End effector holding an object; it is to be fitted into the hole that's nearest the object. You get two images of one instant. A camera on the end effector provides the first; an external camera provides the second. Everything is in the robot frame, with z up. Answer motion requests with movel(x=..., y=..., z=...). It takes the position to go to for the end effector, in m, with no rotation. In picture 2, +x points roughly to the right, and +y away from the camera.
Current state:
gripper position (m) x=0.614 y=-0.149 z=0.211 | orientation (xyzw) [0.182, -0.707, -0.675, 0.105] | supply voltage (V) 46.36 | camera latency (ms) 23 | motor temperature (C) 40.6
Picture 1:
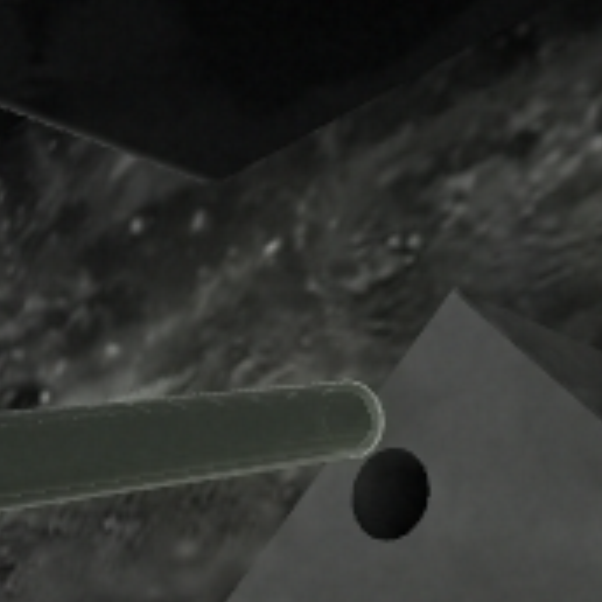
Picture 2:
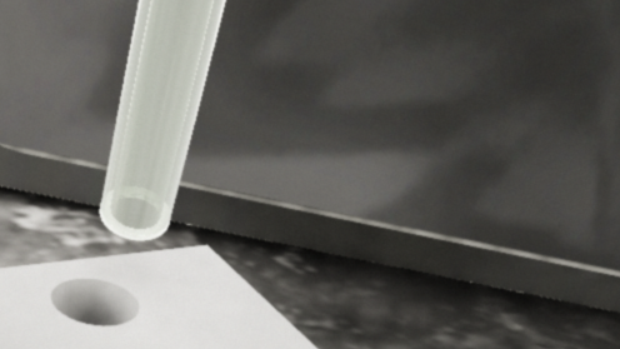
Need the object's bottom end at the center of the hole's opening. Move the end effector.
movel(x=0.611, y=-0.156, z=0.200)
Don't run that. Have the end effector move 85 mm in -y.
movel(x=0.614, y=-0.234, z=0.211)
